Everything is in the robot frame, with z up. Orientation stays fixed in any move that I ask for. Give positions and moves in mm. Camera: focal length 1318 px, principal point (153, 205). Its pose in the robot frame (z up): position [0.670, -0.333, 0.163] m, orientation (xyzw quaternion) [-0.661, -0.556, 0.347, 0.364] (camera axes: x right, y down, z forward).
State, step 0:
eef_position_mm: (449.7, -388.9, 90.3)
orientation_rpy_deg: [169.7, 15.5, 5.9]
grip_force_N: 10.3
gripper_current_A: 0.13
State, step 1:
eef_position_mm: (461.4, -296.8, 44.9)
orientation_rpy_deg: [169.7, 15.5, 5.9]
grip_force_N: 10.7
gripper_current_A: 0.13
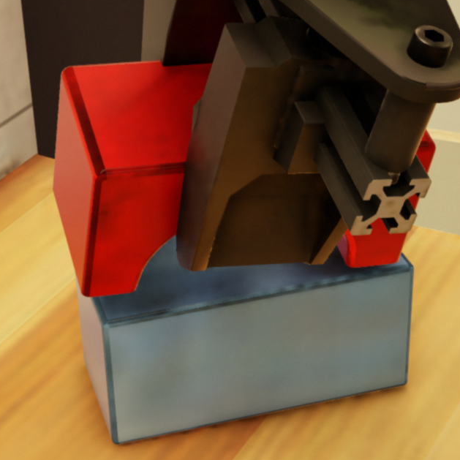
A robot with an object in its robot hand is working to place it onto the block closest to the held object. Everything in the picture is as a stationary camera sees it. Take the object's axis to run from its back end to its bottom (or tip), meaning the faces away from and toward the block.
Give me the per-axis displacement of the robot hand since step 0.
(11.7, 92.1, -45.4)
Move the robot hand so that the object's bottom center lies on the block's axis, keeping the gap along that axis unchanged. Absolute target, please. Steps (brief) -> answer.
Now at (461.4, -296.8, 44.9)
Move by (-2.1, 3.2, 0.0)
x: 461.4 - 2.1 = 459.3
y: -296.8 + 3.2 = -293.6
z: 44.9 + 0.0 = 44.9
Answer: (459.3, -293.6, 44.9)
